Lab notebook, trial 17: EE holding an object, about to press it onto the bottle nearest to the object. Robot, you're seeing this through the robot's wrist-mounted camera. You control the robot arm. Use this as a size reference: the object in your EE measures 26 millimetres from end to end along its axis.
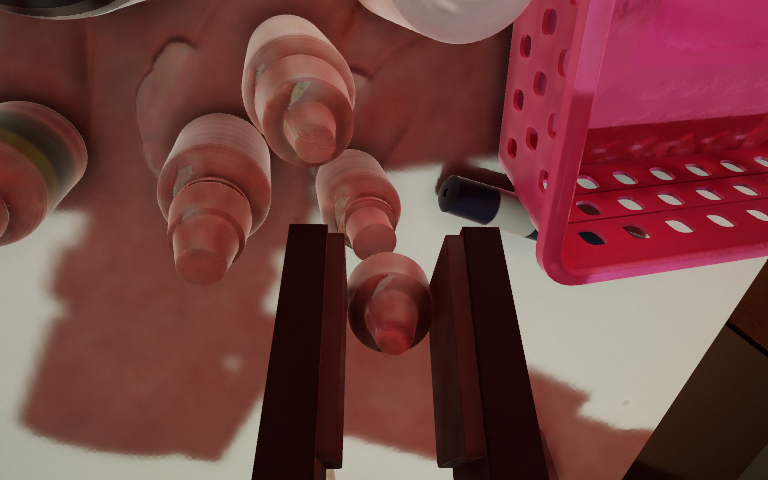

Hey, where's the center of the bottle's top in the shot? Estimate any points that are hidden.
(374, 243)
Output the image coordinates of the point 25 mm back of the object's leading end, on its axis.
(394, 338)
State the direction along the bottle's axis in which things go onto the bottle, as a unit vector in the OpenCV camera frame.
[-0.22, -0.49, 0.84]
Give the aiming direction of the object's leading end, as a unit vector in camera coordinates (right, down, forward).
[-0.04, -0.22, 0.98]
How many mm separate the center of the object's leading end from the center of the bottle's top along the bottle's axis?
28 mm
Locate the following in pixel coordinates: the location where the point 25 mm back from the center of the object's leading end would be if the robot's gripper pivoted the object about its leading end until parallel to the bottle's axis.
(418, 372)
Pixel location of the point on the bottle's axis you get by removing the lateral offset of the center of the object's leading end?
(399, 304)
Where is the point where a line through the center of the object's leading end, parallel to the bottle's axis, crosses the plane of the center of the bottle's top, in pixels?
(364, 232)
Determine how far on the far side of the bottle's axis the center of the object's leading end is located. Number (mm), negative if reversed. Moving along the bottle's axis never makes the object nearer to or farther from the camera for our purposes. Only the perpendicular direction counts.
-5
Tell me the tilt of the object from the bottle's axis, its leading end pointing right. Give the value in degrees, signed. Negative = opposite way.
4
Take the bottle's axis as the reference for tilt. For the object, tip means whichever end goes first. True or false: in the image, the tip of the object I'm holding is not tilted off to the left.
True
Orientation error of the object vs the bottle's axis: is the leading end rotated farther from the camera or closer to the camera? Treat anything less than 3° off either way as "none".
Farther
